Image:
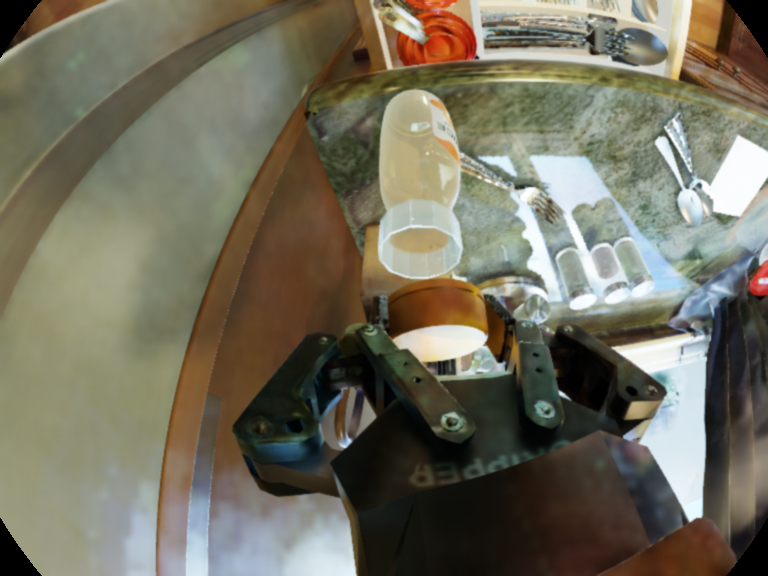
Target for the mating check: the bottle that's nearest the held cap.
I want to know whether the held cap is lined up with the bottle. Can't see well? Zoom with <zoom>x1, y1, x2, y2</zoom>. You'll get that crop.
<zoom>330, 170, 540, 380</zoom>
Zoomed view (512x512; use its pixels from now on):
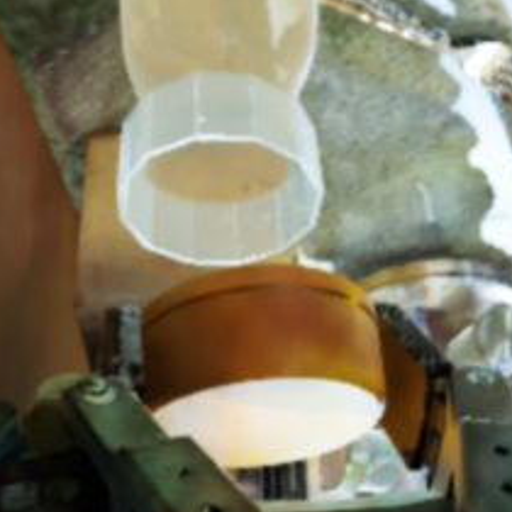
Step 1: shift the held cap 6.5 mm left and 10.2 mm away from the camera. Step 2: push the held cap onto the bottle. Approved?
No. That move goes the wrong way. Tilt the held cap's rear end 3.0° left, pivoting on its leading end. Shift the held cap 6.5 mm left and 10.2 mm toward the camera. Then slide it straight on.
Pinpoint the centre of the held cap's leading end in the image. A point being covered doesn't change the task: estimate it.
(253, 329)
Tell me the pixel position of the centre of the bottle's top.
(219, 207)
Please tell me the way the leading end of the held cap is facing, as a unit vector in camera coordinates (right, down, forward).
[-0.01, -0.84, 0.54]
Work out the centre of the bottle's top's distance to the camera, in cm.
17.3 cm
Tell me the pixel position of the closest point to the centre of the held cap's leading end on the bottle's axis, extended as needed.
(222, 306)
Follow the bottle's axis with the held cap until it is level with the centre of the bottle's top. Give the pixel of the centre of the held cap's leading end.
(248, 232)
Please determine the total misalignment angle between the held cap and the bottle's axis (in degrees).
3.0
